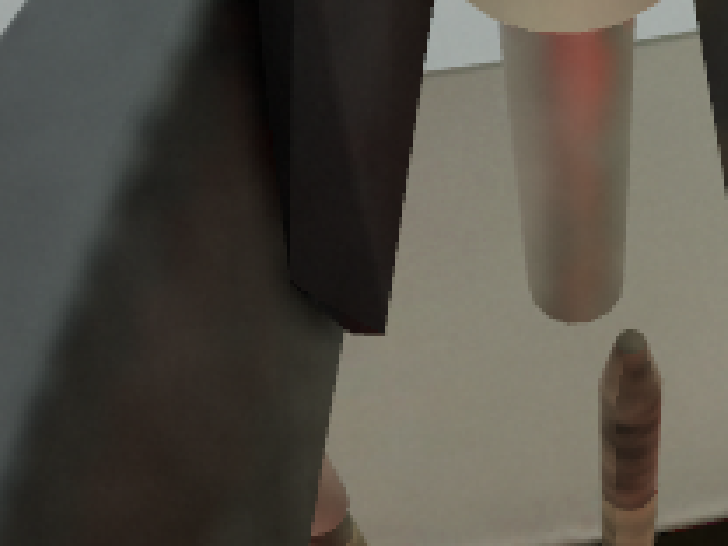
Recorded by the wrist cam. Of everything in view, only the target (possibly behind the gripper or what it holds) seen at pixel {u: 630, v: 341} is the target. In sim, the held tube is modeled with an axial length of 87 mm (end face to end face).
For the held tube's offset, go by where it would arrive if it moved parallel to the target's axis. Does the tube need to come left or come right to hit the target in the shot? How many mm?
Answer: Right, 6.8 mm
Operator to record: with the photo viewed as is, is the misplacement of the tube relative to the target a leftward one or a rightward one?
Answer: Leftward
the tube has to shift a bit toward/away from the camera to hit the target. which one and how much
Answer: toward, 3.8 mm
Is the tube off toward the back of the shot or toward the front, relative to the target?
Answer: Toward the back
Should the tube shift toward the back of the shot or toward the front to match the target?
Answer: Toward the front
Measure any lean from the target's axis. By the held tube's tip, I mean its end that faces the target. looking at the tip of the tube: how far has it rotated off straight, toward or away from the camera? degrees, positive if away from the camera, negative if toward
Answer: +8°
